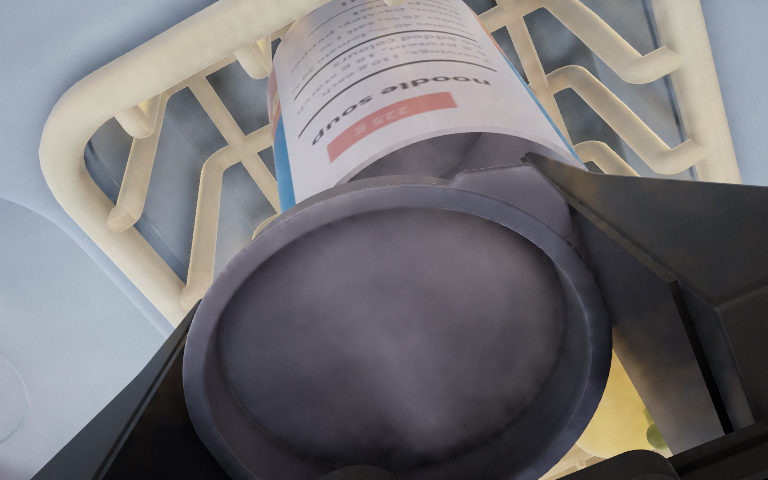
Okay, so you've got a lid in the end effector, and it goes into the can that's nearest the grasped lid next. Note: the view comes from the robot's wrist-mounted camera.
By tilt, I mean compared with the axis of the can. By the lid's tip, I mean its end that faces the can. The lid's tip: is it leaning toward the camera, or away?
away
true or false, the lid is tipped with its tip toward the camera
false
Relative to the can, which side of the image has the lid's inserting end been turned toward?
Right
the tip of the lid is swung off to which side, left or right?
right
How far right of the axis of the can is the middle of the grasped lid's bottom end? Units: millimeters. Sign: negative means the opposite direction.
-14
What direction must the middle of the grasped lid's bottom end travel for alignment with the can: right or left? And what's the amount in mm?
14 mm right
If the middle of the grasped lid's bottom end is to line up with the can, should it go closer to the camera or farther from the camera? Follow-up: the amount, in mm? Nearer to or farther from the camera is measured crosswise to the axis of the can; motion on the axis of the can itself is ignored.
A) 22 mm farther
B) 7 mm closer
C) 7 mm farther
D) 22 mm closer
C
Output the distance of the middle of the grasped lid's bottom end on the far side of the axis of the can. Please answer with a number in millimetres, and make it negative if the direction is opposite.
-7
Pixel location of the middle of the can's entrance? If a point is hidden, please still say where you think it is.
(454, 272)
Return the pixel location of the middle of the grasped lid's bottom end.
(393, 336)
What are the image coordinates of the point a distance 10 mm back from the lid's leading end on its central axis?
(401, 374)
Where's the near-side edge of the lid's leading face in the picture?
(341, 183)
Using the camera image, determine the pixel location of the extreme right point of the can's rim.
(606, 224)
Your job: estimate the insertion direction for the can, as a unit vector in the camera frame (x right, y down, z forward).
[-0.16, -0.57, 0.80]
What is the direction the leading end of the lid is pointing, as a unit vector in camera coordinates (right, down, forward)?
[-0.10, -0.48, 0.87]
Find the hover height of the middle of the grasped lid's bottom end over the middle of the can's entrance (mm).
19
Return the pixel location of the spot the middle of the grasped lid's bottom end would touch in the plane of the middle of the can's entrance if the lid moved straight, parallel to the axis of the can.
(376, 268)
